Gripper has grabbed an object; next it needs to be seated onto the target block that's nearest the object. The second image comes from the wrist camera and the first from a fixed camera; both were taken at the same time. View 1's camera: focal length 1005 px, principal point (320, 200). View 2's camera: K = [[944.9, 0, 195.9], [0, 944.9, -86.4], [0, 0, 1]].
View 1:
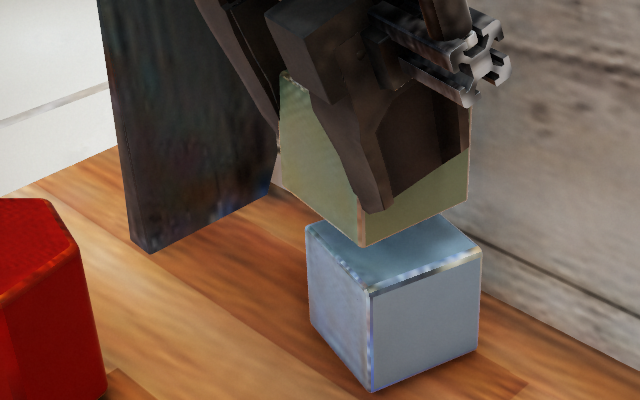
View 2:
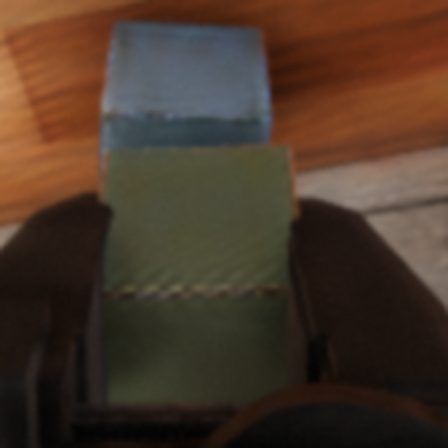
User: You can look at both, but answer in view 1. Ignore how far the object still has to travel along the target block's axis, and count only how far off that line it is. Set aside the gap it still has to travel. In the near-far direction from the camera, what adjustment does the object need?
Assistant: Move it nearer the camera.
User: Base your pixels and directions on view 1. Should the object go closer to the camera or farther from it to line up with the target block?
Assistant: Closer
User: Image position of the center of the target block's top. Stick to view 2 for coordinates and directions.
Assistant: (181, 183)
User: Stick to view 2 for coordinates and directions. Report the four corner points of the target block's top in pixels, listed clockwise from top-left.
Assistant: (98, 110), (273, 120), (257, 249), (96, 241)
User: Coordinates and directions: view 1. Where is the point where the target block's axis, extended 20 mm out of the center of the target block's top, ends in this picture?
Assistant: (391, 158)
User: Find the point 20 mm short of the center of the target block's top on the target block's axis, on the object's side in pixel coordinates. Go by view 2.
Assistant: (178, 271)
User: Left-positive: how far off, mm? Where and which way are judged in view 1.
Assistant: 4 mm
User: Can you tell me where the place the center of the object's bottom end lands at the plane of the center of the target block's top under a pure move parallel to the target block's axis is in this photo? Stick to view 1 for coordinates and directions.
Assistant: (374, 231)
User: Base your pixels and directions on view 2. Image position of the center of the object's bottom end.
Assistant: (201, 215)
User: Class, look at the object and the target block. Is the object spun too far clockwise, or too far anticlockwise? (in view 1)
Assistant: anticlockwise
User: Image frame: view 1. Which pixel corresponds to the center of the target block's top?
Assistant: (391, 235)
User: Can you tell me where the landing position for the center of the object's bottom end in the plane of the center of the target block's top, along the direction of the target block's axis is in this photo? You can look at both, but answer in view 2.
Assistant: (201, 174)
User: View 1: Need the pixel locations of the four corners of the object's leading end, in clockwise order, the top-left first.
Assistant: (281, 187), (385, 145), (470, 200), (360, 250)
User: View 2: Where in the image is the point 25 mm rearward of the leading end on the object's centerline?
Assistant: (199, 341)
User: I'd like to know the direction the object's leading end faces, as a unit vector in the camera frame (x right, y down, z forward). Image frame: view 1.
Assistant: [0.04, 0.83, 0.55]
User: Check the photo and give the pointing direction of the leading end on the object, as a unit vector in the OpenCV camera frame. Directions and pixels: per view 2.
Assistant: [0.02, -0.43, 0.90]
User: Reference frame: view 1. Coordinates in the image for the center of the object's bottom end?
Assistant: (374, 193)
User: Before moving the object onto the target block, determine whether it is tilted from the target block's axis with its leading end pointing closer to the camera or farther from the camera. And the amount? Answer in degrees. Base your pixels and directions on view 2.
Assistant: 0°
